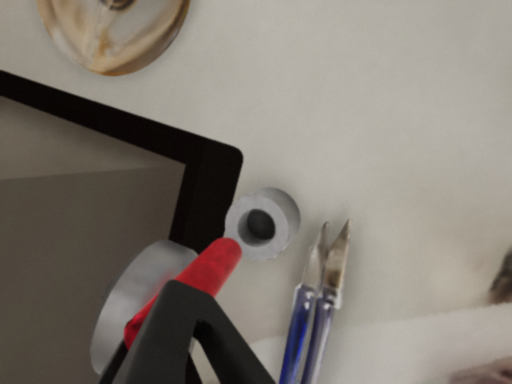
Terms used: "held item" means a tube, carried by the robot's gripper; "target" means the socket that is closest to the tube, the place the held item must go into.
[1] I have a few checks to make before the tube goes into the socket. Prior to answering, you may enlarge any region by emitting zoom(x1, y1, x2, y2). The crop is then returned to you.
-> zoom(130, 190, 300, 360)
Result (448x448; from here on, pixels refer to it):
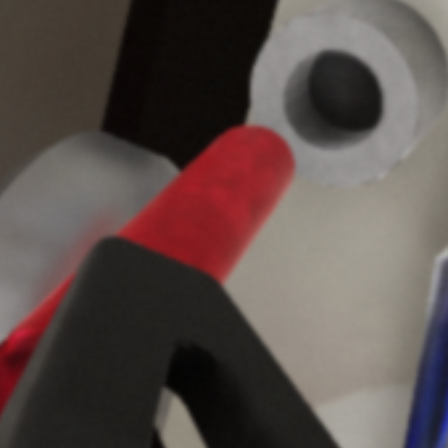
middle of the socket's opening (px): (332, 100)
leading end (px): (251, 165)
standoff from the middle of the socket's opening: 32 mm
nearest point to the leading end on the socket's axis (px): (257, 155)
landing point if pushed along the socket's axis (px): (326, 110)
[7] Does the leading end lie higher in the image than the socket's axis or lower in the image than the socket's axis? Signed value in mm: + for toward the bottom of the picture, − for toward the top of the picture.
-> 2
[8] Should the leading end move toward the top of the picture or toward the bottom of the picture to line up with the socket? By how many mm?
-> 2 mm up
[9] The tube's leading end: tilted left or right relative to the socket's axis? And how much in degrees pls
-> 5° left
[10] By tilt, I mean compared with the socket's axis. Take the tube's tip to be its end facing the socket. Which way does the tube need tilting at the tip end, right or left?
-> Right
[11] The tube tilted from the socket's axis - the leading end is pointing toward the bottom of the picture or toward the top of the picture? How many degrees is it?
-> 4° up
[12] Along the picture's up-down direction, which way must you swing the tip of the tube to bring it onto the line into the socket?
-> Downward
